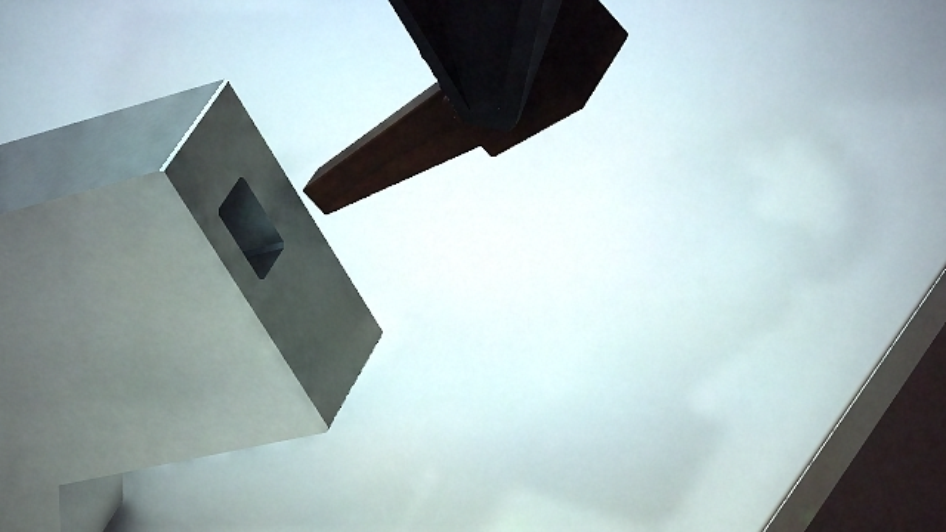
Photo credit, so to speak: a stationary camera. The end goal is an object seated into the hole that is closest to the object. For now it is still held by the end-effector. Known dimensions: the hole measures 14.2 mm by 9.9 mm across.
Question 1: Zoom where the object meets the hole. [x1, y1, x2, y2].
[140, 0, 580, 440]
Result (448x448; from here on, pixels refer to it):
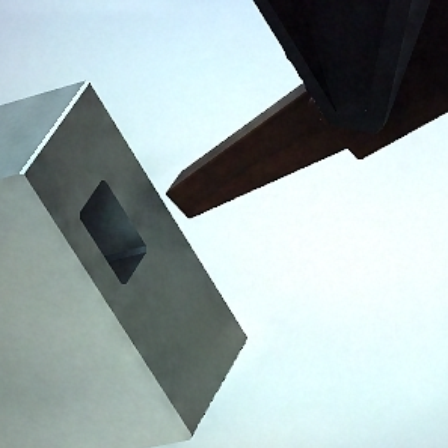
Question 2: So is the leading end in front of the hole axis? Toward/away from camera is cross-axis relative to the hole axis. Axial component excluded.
Yes
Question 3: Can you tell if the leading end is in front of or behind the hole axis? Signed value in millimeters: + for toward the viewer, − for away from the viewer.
+3.1
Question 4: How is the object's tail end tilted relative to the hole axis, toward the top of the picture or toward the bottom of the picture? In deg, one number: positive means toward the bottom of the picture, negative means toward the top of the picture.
-11
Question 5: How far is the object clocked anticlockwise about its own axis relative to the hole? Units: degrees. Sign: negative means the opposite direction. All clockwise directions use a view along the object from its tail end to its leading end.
0
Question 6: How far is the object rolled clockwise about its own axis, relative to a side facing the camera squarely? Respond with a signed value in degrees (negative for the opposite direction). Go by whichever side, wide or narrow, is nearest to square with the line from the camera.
-18
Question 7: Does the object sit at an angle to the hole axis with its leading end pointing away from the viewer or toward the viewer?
Away
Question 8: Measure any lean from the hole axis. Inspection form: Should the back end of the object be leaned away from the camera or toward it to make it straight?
The back end should be leaned 13° away from the camera.
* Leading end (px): (184, 196)
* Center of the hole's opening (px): (113, 232)
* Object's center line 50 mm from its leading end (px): (402, 70)
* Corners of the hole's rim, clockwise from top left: (103, 177), (148, 249), (123, 287), (77, 215)
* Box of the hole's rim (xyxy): [77, 177, 148, 287]
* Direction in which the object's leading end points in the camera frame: [-0.64, 0.33, 0.70]
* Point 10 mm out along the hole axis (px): (165, 219)
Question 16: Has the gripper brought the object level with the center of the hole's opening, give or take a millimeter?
No
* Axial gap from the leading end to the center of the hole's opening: 16.6 mm
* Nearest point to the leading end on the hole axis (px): (200, 210)
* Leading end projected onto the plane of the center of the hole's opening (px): (97, 218)
